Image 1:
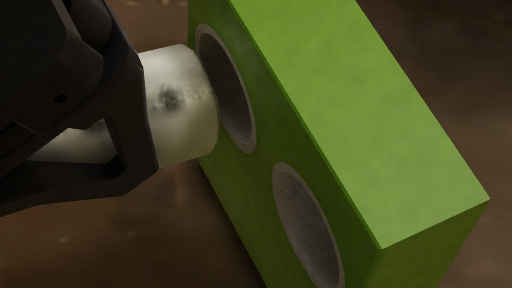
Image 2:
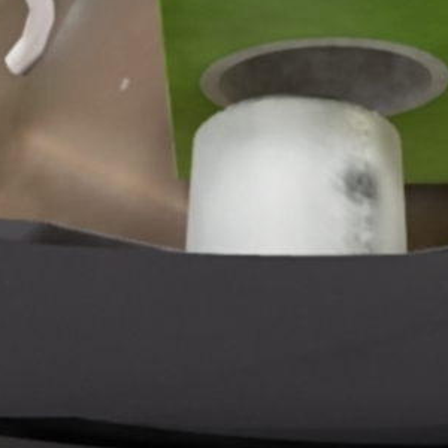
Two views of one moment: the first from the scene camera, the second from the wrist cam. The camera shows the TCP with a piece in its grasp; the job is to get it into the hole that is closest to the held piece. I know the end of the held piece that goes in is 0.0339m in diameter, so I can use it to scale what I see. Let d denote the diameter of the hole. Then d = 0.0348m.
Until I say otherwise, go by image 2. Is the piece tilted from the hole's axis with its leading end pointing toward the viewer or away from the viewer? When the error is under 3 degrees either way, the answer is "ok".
away

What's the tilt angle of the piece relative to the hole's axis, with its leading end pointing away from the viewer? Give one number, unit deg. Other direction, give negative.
+10.3

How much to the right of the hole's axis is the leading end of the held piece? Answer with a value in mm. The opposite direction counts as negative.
-5

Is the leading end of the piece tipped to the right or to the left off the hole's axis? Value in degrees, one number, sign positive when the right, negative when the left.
+0.3

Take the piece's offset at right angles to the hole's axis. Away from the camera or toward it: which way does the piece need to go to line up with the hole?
toward

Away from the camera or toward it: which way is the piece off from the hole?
away
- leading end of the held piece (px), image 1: (196,98)
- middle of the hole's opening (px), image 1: (224,89)
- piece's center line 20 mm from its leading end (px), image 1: (134,114)
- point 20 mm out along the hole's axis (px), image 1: (162,113)
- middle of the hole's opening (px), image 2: (325,86)
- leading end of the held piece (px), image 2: (297,139)
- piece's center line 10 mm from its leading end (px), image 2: (296,195)
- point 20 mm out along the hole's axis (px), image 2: (327,207)
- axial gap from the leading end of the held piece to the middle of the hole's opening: 7 mm
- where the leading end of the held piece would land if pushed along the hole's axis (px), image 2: (296,98)
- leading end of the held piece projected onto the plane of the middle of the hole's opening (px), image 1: (218,90)
